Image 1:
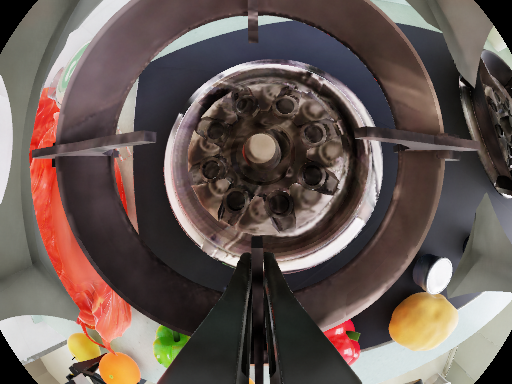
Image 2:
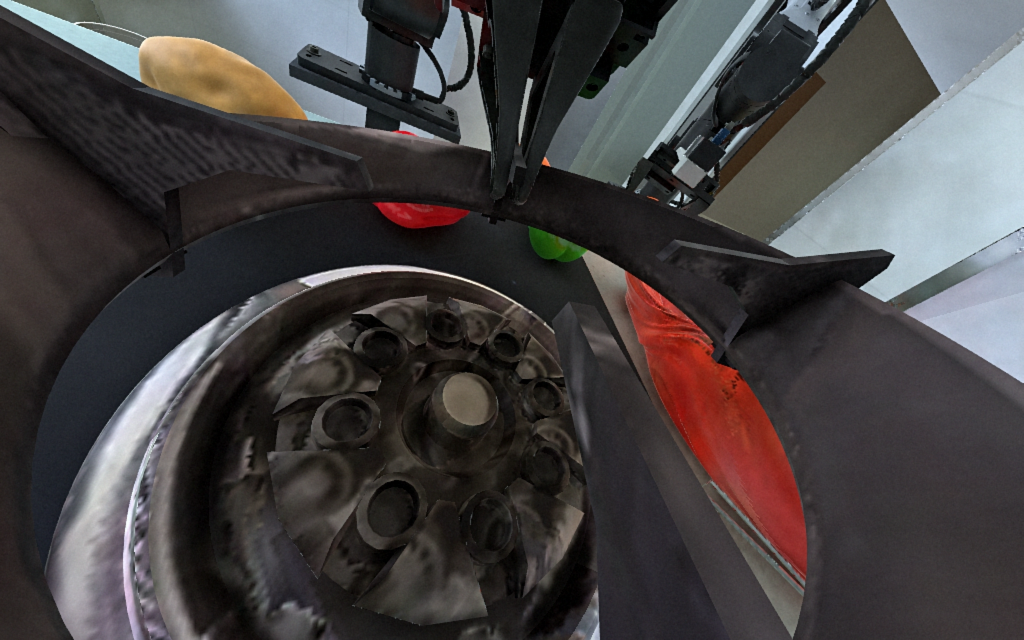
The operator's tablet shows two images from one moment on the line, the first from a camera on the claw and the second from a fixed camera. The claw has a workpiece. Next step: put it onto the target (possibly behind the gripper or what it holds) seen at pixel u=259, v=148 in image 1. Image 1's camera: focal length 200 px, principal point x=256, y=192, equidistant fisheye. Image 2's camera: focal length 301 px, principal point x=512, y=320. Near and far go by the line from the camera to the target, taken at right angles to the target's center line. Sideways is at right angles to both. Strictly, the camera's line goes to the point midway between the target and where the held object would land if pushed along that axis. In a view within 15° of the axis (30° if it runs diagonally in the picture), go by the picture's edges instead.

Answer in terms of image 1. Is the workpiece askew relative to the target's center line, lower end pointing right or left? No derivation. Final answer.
Left
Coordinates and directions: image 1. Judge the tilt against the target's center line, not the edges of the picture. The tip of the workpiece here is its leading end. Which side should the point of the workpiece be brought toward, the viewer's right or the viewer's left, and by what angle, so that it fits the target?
The viewer's right, 4°
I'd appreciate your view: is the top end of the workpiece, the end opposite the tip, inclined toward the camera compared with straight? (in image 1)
Yes
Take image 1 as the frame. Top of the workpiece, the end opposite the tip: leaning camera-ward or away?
Camera-ward
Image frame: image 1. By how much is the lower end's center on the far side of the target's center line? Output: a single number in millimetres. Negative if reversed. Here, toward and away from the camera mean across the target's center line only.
-9.4
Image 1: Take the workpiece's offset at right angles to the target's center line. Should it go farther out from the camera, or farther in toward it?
Farther out from the camera, 9.4 mm.
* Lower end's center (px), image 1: x=255, y=144
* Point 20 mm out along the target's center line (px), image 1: x=255, y=140
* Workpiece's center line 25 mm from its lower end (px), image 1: x=255, y=137
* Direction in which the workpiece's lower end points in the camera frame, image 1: [0.00, -0.09, 1.00]
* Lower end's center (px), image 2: x=498, y=328
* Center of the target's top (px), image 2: x=470, y=397
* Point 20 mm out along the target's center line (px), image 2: x=486, y=375
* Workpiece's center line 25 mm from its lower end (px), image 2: x=516, y=274
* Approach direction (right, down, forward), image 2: [-0.42, 0.62, 0.66]
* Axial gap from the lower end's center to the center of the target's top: 39.4 mm
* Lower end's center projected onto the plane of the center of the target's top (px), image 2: x=466, y=378
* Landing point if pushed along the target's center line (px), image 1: x=263, y=158
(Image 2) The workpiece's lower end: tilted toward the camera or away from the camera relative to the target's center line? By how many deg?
4° toward
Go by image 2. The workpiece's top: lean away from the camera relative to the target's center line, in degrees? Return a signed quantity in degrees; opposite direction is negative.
4
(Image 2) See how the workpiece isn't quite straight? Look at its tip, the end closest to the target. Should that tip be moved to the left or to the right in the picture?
Left
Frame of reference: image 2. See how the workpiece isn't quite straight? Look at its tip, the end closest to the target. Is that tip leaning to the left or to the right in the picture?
Right
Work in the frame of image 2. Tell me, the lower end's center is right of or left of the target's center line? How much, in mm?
6.6 mm left
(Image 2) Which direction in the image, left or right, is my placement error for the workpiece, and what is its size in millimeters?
Left, 6.6 mm
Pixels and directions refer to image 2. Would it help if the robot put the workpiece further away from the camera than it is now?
No
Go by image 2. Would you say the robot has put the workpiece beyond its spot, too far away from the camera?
Yes
